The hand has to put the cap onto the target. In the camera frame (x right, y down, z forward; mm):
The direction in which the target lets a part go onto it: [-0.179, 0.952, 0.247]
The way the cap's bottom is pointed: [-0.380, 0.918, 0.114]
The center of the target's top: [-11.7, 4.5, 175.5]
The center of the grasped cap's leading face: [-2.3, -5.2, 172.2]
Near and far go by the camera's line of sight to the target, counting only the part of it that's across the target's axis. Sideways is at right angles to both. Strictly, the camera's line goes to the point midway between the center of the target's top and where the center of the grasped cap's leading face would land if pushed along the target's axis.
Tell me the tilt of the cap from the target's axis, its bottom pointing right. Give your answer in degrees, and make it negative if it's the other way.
-12.1

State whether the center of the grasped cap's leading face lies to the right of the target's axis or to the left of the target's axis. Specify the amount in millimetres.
Right, 7.4 mm

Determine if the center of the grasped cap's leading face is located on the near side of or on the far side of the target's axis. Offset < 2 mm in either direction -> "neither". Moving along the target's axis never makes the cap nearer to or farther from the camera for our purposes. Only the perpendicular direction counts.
neither

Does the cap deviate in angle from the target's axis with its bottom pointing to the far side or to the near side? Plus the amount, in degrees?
Near side, 7.1 degrees
